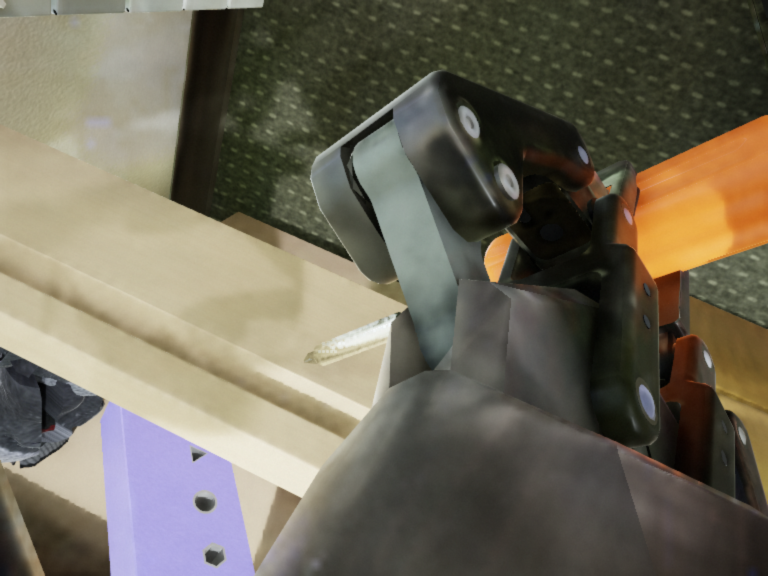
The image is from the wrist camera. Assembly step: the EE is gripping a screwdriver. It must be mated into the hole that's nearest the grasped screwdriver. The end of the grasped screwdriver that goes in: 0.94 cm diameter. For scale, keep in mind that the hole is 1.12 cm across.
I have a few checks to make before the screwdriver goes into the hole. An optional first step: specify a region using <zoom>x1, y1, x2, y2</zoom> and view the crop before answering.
<zoom>160, 250, 460, 550</zoom>
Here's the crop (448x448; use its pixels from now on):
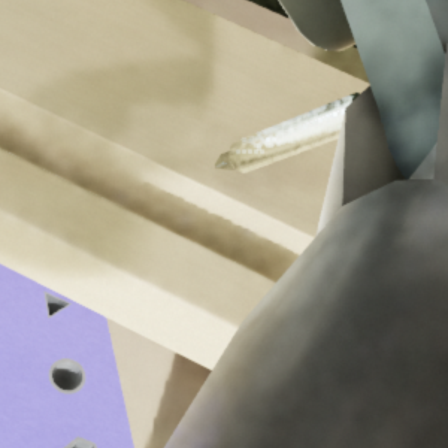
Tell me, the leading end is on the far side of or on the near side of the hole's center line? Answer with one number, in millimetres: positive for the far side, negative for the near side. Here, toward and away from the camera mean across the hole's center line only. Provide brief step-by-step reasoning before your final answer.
Leading end at (215, 166), hole at (67, 375)
Gap along the axis ≈ 121.4 mm
Pushed straight in, it lands at (67, 375)
Its miss has a component of 0.1 px to the near side
Scale that way ≈ 2.53 px/mm
Offset = 0.1 / 2.53 = 0.0 mm
Answer: 0.0
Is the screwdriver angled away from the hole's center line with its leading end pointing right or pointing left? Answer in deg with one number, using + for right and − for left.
-22
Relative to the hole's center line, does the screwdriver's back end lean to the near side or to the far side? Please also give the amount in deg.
Near side, 11°
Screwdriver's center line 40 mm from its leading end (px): (312, 128)
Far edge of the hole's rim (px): (75, 364)
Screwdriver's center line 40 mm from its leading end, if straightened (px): (281, 73)
